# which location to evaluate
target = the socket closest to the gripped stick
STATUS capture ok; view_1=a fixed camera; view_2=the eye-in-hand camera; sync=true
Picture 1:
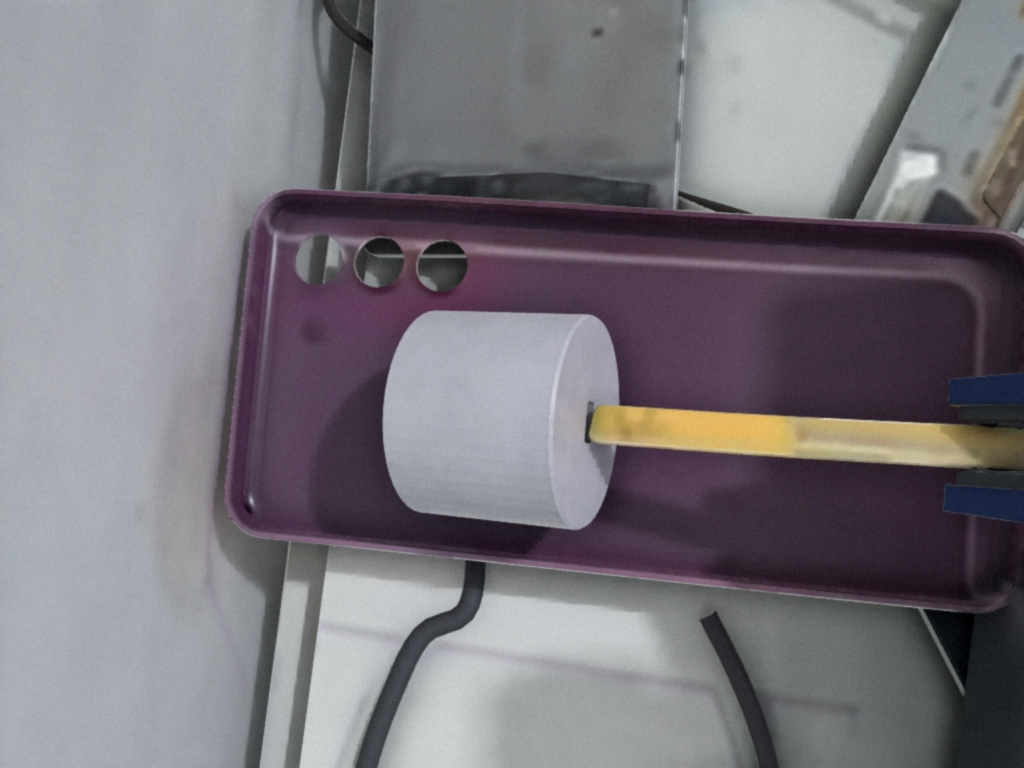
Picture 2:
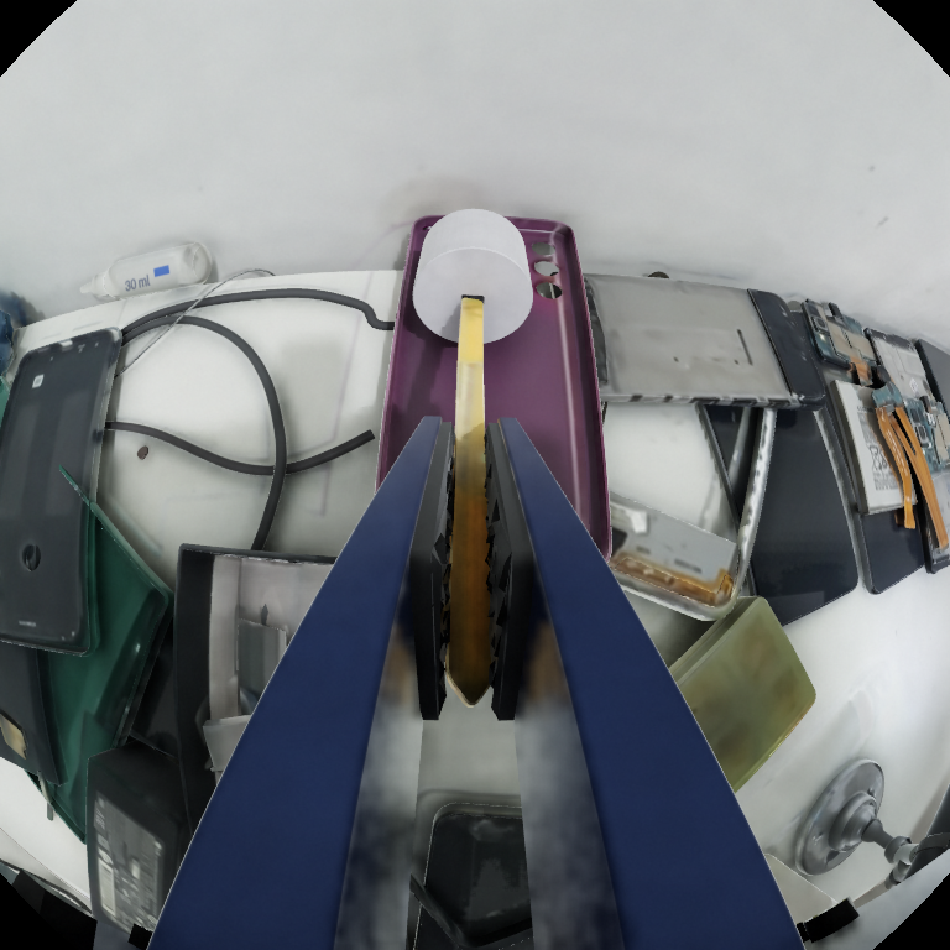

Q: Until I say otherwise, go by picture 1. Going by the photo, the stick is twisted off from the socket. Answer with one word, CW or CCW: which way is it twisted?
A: CW

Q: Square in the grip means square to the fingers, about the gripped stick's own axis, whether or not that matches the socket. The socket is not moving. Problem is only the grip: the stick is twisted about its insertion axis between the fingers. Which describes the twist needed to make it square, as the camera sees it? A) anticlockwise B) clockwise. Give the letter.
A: A

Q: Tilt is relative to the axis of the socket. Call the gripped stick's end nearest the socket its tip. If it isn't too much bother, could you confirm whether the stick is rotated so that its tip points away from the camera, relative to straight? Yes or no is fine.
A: Yes

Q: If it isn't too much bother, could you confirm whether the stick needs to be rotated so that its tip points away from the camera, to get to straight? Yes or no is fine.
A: No
